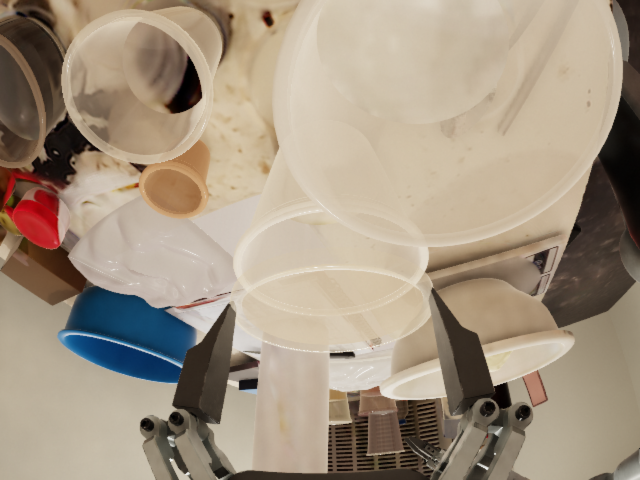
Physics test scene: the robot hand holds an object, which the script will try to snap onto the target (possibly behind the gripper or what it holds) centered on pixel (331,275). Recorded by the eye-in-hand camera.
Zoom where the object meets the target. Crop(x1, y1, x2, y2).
crop(170, 40, 560, 430)
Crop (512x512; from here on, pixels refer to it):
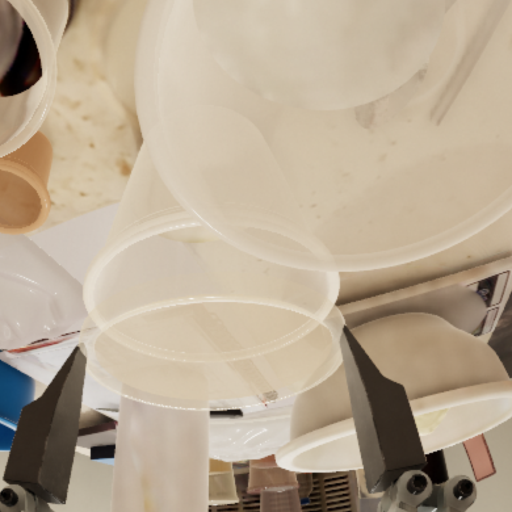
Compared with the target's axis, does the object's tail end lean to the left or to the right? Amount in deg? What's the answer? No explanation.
left, 1 degree
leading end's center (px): (213, 352)
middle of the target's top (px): (212, 309)
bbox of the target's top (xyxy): [82, 217, 339, 363]
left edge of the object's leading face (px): (85, 354)
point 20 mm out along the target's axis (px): (214, 351)
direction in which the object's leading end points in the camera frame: [-0.01, -0.78, 0.63]
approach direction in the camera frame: [-0.02, -0.78, 0.63]
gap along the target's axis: 20.0 mm
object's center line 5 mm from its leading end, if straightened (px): (214, 363)
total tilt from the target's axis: 1 degree
